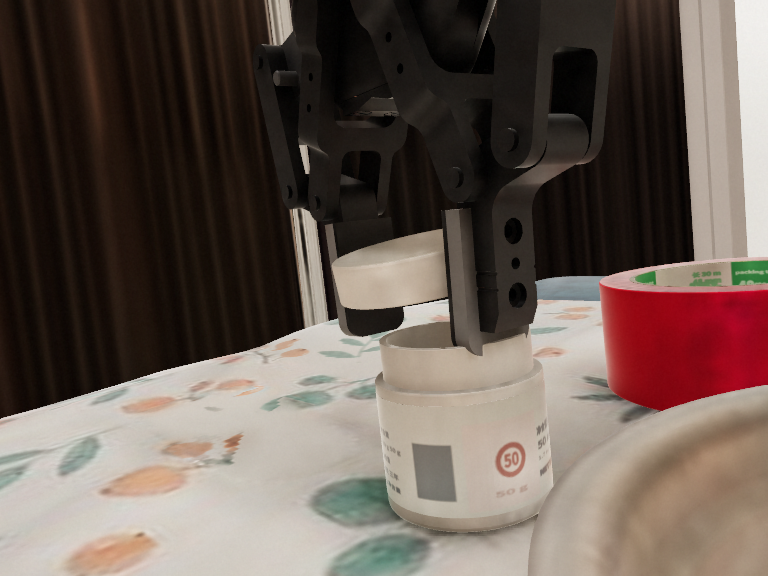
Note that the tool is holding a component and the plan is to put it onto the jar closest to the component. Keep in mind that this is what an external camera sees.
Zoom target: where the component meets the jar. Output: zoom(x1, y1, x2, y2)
zoom(240, 120, 590, 470)
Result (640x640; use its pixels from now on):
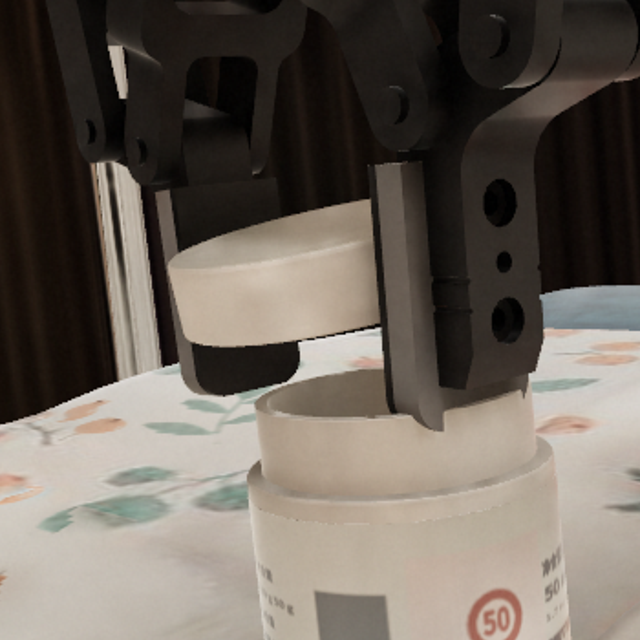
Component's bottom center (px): (336,299)
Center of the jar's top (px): (390,388)
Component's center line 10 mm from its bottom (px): (323,239)
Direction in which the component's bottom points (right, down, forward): [0.22, 0.96, 0.18]
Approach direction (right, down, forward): [0.11, 0.99, 0.11]
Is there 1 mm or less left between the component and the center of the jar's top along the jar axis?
No
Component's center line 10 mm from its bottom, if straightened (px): (330,237)
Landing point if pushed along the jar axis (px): (345,382)
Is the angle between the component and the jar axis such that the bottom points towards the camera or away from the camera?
Away
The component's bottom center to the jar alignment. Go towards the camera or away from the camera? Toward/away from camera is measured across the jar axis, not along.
Towards
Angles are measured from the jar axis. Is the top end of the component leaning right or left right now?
Left
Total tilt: 8 degrees
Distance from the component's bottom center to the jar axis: 11 mm
